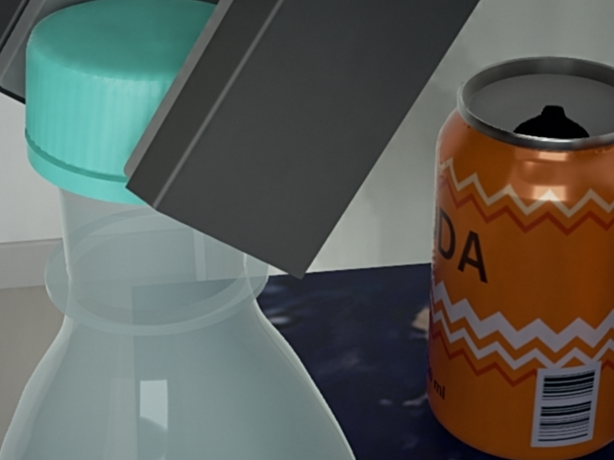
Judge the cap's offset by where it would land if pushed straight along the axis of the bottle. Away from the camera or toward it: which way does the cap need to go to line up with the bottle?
toward
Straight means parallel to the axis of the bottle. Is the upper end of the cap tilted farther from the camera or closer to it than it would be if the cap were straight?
farther
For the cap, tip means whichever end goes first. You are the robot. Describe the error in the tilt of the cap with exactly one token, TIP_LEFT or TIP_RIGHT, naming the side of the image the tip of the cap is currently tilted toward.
TIP_LEFT
